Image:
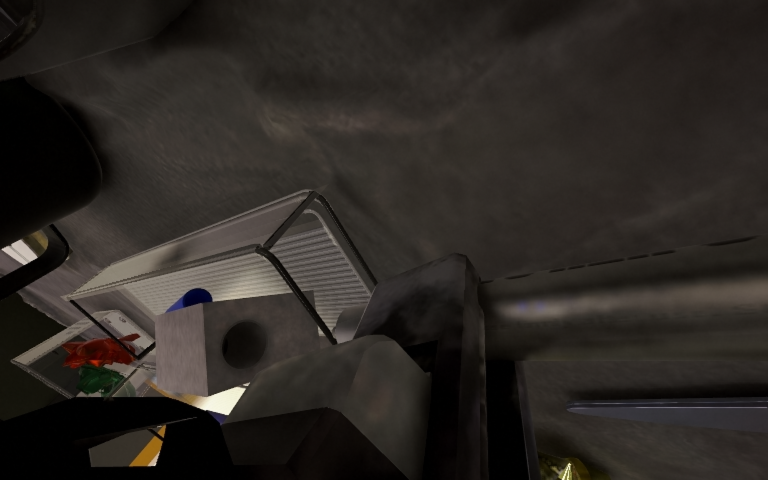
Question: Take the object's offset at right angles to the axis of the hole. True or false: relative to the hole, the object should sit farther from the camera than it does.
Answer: True
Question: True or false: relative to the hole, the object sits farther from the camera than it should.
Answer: False
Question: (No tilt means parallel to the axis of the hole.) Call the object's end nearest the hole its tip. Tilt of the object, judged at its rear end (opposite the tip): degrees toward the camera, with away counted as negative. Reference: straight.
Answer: 3°
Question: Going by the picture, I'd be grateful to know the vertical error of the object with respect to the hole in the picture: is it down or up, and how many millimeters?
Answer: Up, 1.6 mm
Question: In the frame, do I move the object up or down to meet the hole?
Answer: down
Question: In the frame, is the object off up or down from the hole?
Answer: up
